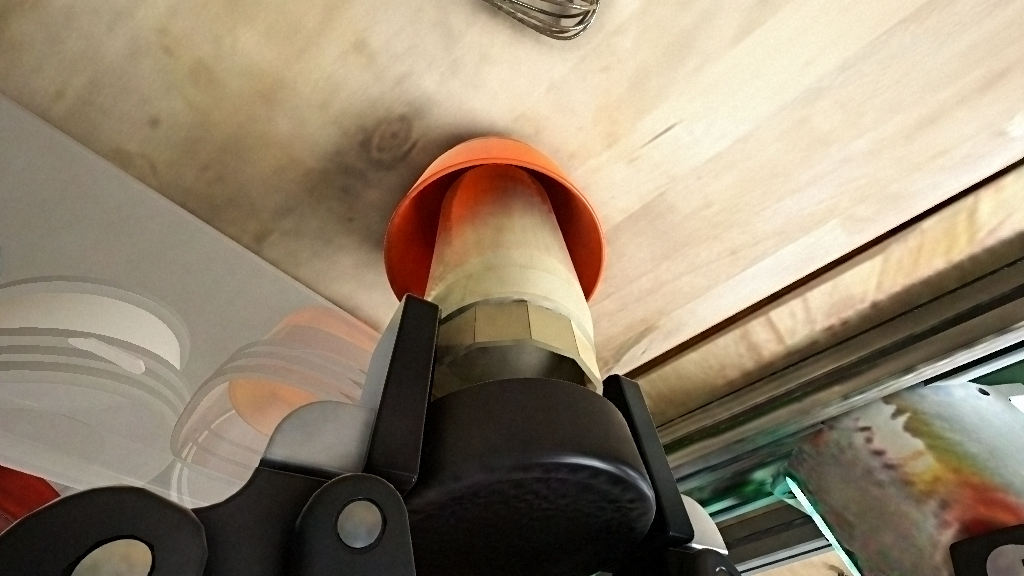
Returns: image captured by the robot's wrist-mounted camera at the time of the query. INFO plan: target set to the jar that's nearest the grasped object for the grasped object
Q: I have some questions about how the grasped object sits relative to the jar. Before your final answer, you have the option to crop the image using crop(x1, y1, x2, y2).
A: crop(280, 166, 690, 576)
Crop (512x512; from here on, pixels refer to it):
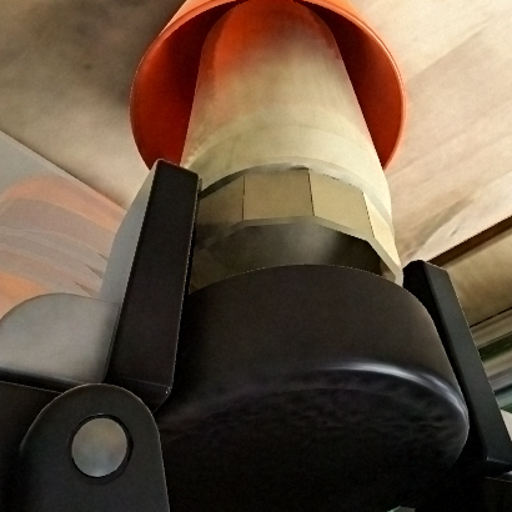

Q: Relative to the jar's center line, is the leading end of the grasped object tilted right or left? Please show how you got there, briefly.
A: Leading end at (286, 367)
10 mm back along its center line: (293, 430)
If it were straight, that would be at (289, 431)
The difference has a component of 3.7 px right
At about 6.91 px/mm, that's 3.7 / 6.91 = 0.5 mm
Its rear end leans asin(0.5 / 10) = 3° that way, so its leading end points left
So: Left
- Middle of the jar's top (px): (285, 303)
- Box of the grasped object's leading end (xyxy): [130, 262, 434, 442]
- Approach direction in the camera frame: [-0.05, -0.57, 0.82]
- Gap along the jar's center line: 12.0 mm
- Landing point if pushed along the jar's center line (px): (284, 305)
